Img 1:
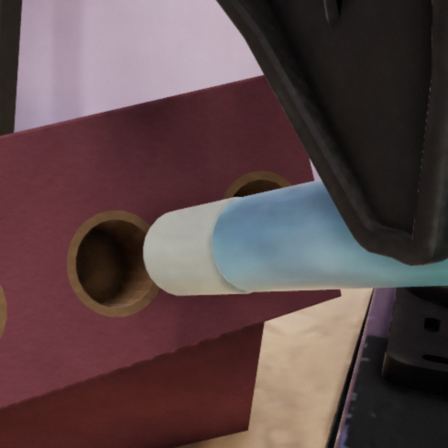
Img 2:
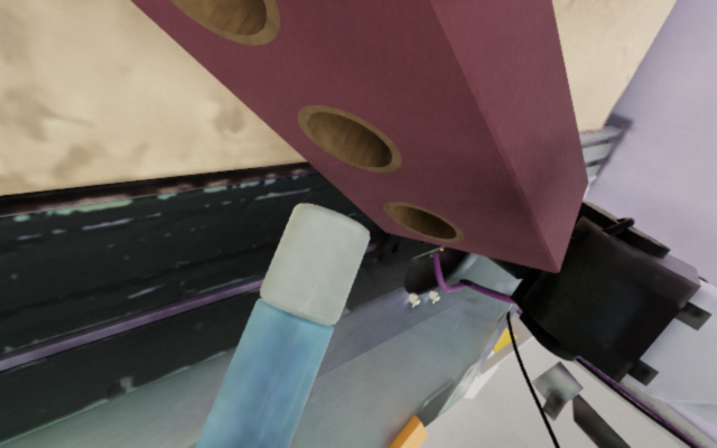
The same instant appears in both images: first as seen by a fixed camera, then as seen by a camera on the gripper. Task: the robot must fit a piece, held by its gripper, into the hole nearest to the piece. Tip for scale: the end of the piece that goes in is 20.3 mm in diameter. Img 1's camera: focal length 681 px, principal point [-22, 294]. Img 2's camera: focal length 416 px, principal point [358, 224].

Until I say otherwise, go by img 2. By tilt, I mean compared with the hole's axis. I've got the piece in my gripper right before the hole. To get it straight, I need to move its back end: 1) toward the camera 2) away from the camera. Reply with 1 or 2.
1
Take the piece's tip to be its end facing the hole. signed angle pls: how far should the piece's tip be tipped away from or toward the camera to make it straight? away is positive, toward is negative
+4°
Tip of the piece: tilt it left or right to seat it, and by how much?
Right by 4°
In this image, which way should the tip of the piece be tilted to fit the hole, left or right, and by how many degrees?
Right, 4 degrees
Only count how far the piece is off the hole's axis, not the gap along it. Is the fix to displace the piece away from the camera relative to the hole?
No
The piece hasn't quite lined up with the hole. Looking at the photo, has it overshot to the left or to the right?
It has overshot to the right.
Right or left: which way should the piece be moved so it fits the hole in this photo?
left
